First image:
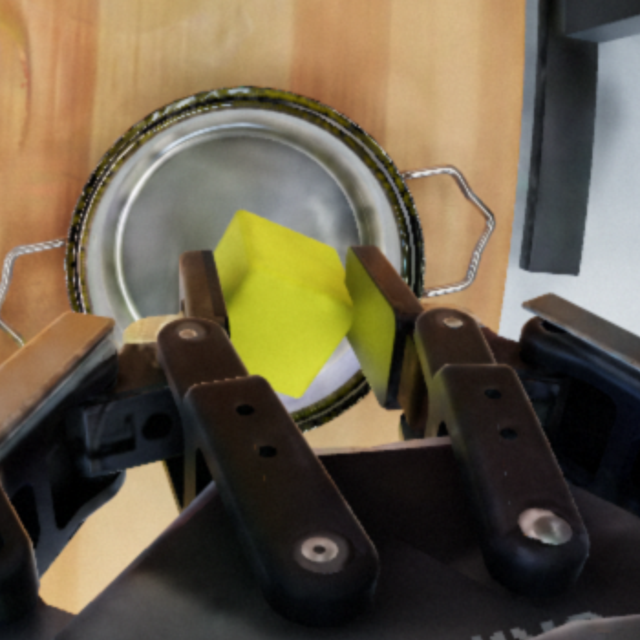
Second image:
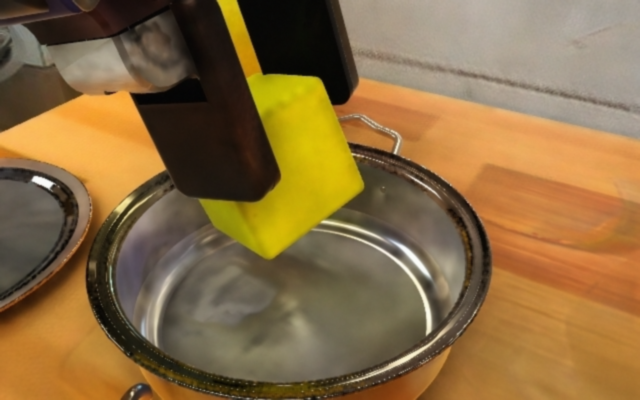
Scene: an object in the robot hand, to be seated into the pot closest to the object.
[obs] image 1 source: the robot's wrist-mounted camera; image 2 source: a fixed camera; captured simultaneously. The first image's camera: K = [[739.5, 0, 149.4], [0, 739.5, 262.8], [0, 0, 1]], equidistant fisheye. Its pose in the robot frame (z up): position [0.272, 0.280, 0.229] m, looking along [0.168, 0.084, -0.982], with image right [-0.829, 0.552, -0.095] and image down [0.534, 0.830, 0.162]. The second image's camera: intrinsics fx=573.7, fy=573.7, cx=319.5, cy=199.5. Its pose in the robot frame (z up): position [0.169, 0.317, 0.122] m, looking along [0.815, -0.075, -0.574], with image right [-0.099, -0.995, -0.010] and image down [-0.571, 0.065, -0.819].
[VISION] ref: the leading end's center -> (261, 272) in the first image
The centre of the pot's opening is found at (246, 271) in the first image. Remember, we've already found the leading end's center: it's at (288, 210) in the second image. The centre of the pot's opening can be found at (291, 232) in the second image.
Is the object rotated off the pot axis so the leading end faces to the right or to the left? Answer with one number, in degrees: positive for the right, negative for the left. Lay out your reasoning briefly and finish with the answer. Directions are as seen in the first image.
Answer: Leading end at (261, 272)
20 mm back along its center line: (273, 316)
If it were straight, that would be at (266, 287)
The difference has a component of 7.8 px to the right
At about 4.25 px/mm, that's 7.8 / 4.25 = 1.8 mm
Its tail end leans asin(1.8 / 20) = 5° that way, so its leading end points to the left
=> -5
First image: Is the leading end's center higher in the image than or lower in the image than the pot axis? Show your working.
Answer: Leading end at (261, 272), pot at (246, 271)
Gap along the axis ≈ 10.0 mm
Pushed straight in, it lands at (259, 265)
Its miss has a component of 6.3 px toward the top of the picture
Scale that way ≈ 3.62 px/mm
Offset = 6.3 / 3.62 = 1.7 mm
=> higher
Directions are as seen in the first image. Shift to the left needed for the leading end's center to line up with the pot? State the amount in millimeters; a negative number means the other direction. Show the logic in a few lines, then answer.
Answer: Leading end at (261, 272), pot at (246, 271)
Gap along the axis ≈ 10.0 mm
Pushed straight in, it lands at (259, 265)
Its miss has a component of 13.3 px to the right
Scale that way ≈ 3.66 px/mm
Offset = 13.3 / 3.66 = 3.6 mm
=> 3.6
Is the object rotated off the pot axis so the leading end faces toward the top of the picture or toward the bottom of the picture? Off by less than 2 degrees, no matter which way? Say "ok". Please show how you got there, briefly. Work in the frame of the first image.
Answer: Leading end at (261, 272)
20 mm back along its center line: (273, 316)
If it were straight, that would be at (266, 287)
The difference has a component of 30.1 px toward the bottom of the picture
At about 4.18 px/mm, that's 30.1 / 4.18 = 7.2 mm
Its tail end leans asin(7.2 / 20) = 21° that way, so its leading end points toward the top of the picture
=> up
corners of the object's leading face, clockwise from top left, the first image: (237, 205), (337, 247), (282, 332), (187, 296)
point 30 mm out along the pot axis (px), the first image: (250, 294)
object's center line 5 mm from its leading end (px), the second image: (279, 193)
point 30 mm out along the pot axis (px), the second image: (286, 128)
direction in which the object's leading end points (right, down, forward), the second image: [0.37, 0.81, 0.46]
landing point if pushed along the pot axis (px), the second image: (289, 242)
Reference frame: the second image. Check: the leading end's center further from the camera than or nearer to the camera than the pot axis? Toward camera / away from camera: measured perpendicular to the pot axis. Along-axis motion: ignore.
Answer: nearer
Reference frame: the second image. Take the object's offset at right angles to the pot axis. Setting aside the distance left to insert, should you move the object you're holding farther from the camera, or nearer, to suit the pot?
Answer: Farther
